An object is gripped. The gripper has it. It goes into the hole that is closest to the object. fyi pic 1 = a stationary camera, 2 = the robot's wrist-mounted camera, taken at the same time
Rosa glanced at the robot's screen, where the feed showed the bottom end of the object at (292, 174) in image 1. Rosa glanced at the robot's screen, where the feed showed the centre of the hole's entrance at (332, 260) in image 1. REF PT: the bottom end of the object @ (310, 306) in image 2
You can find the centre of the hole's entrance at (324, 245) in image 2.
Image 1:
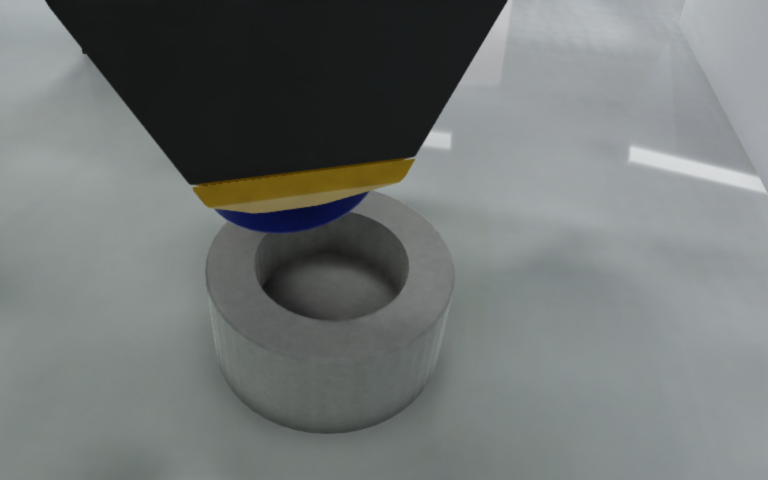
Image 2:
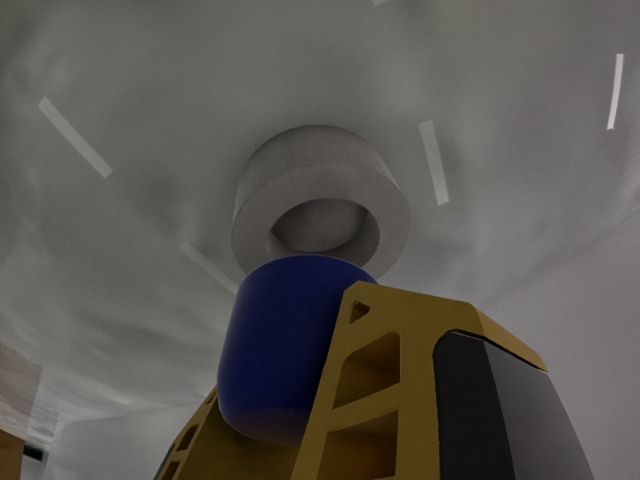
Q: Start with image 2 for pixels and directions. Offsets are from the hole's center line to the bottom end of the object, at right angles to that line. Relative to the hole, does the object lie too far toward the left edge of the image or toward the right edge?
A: It lies too far toward the left edge.

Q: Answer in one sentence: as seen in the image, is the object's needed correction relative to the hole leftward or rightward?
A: Its needed correction is rightward.

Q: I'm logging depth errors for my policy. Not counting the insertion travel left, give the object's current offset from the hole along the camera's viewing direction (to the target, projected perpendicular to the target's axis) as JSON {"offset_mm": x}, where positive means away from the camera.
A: {"offset_mm": -8.1}

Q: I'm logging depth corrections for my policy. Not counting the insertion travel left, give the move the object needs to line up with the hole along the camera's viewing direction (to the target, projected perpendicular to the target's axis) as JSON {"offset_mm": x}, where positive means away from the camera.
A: {"offset_mm": 8.1}

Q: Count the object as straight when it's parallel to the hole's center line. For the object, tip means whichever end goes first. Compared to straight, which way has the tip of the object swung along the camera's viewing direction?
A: Away from the camera

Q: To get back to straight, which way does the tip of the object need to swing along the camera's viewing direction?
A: Toward the camera

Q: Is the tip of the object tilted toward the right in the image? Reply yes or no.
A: yes

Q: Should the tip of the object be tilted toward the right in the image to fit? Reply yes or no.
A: no

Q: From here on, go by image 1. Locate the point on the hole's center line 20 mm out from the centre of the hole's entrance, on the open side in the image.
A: (334, 208)

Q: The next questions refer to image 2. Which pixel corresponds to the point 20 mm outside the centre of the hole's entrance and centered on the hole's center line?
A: (332, 285)

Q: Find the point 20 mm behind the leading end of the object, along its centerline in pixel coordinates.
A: (308, 365)

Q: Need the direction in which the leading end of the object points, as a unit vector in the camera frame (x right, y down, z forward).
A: [0.01, -0.62, 0.79]

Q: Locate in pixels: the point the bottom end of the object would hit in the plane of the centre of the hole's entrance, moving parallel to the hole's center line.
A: (301, 233)

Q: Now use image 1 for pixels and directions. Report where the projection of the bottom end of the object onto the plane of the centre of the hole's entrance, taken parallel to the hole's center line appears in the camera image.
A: (293, 266)

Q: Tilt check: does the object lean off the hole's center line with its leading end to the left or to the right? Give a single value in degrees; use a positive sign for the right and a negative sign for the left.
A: 8.5

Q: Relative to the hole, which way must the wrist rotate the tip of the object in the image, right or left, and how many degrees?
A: Left, 8.5 degrees

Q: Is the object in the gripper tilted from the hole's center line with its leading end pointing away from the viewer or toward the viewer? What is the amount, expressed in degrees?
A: 3.3° away

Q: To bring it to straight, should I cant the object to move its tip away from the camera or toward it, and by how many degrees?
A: Tip toward the camera, 3.3°
